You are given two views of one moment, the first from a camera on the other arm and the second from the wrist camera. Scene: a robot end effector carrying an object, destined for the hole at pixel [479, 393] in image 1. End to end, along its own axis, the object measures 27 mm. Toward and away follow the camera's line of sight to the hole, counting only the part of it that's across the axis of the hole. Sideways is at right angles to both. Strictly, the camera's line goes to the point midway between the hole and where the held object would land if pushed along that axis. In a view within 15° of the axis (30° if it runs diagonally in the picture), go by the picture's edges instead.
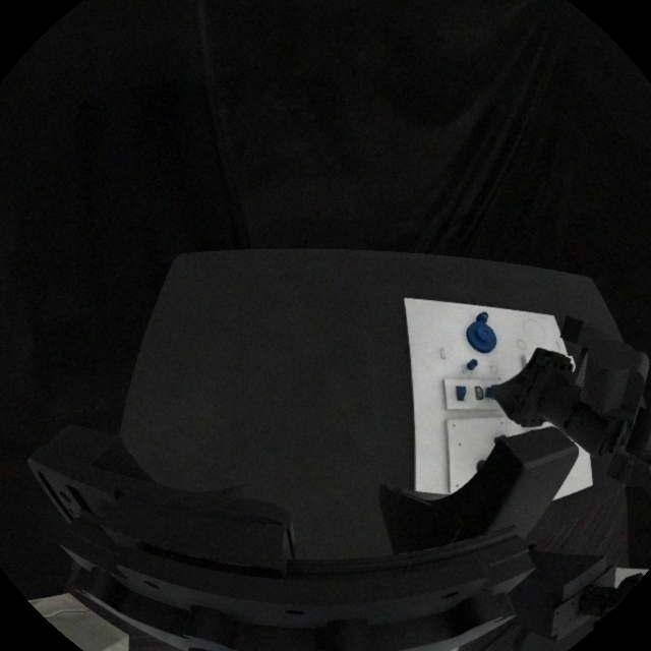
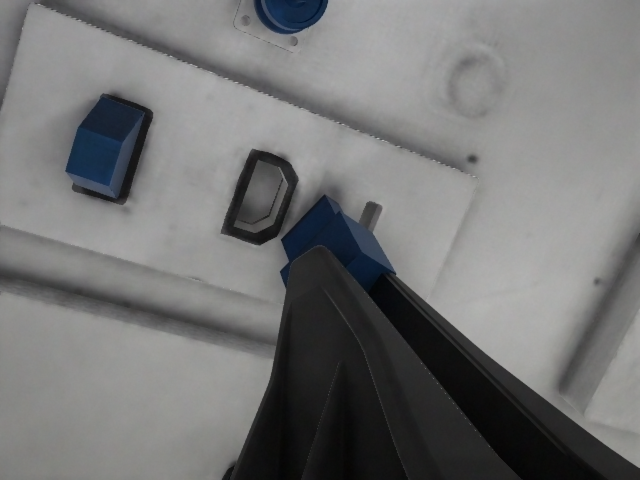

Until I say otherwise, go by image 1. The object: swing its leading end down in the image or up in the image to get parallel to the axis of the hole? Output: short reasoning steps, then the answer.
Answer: Leading end at [487, 392]
10 mm back along its center line: [491, 392]
If it were straight, that would be at [490, 390]
The difference has a component of 2.2 px down in the image
At about 0.61 px/mm, that's 2.2 / 0.61 = 3.6 mm
Its rear end leans asin(3.6 / 10) = 21° that way, so its leading end points up in the image
=> down
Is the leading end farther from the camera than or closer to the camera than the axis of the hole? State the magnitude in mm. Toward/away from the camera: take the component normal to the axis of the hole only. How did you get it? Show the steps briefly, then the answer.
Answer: Image 1: leading end at [487, 392], hole at [479, 393]
Image 2: leading end at [313, 224], hole at [263, 199]
Let g be the gap along the axis, d the offset away from image 1's camera, and s the offset downward in image 1
s ≈ 7.3 mm
In image 1 it looks 11.3 mm out along the axis: 0.6 g + 0.8 d - 0.01 s = 11.3
In image 2 it looks 8.0 mm across the axis (right is positive): 0.94 d - 0.35 s = 8.0
Solving: g = 4.0 mm, d = 11.2 mm
=> 11.2 mm farther
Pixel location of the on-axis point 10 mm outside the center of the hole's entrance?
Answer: [482, 390]
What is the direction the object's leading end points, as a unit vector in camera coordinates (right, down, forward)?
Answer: [-0.22, 0.24, 0.95]
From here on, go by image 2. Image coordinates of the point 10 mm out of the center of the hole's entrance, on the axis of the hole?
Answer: [268, 209]
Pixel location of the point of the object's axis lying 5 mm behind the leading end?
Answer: [318, 236]
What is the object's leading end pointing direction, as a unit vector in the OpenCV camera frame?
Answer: [-0.28, -0.60, 0.75]
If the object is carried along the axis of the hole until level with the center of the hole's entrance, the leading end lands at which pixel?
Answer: [310, 220]
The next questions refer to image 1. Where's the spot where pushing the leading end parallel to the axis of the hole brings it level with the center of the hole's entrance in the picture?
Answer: [486, 393]
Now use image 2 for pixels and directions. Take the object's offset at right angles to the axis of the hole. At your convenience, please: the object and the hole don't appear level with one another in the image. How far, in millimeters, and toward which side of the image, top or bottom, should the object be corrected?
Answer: Toward the top, 6.1 mm
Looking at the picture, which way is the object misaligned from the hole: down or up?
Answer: Down
